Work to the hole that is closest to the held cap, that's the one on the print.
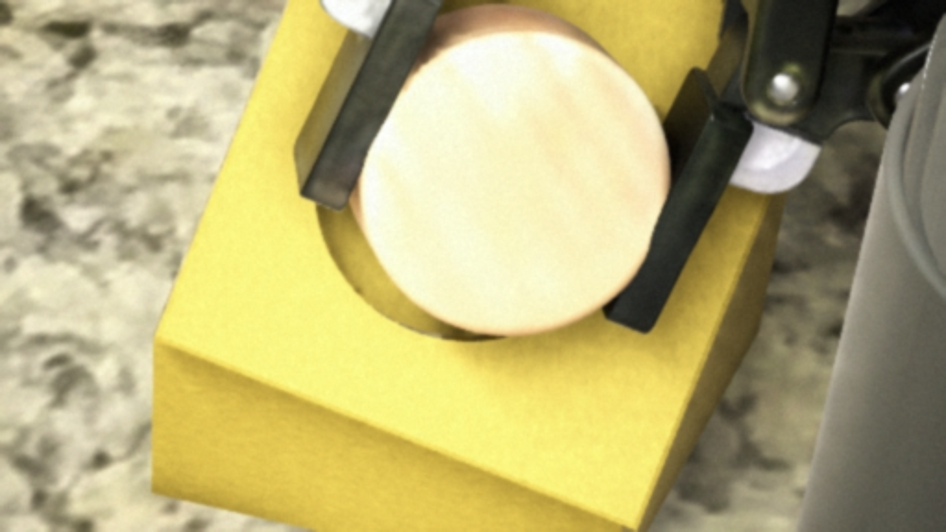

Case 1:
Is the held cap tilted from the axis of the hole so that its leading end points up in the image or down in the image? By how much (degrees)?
up, 12 degrees

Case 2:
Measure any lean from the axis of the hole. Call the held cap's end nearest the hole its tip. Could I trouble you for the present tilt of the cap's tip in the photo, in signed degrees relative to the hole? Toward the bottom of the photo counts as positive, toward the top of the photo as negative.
-12°

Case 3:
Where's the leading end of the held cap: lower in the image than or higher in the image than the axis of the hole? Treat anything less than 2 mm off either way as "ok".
higher

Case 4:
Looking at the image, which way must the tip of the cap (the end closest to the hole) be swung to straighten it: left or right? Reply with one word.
right

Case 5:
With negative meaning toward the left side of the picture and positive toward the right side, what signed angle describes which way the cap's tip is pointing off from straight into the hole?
-4°
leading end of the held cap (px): [492, 152]
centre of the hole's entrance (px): [470, 185]
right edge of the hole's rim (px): [626, 185]
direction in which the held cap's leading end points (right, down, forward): [-0.16, -0.25, 0.96]

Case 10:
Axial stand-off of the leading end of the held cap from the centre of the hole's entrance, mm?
Unclear when looking along the axis: about 0 to 44 mm. A look from the side would help.
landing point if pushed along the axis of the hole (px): [488, 151]
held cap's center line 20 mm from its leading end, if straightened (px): [505, 155]
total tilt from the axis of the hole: 12 degrees
